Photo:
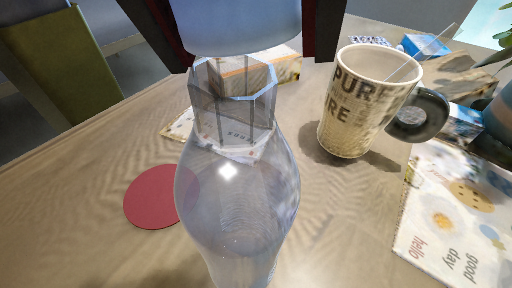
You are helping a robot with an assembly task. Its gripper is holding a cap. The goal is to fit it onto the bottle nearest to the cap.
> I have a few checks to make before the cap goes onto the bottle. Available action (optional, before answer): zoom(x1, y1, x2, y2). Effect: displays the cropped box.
zoom(160, 0, 340, 180)
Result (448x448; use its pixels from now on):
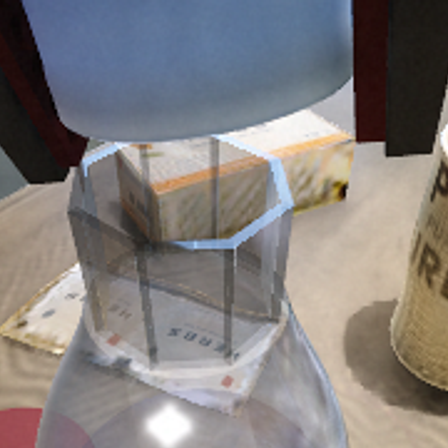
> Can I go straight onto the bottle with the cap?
No. Tilt the cap's upper end 10.1° to the right and 8.4° toward the viewer, pivoting on its lower end. Shift the cap 3 mm to the left and 3 mm toward the viewer. Then slide it straight on.
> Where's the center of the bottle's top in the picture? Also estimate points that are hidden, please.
[181, 183]
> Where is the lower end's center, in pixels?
[208, 91]
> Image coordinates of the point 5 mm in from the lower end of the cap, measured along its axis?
[199, 39]
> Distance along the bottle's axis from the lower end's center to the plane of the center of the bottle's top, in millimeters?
9 mm
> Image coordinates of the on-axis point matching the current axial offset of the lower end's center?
[177, 105]
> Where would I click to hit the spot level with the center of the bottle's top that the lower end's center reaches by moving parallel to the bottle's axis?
[209, 167]
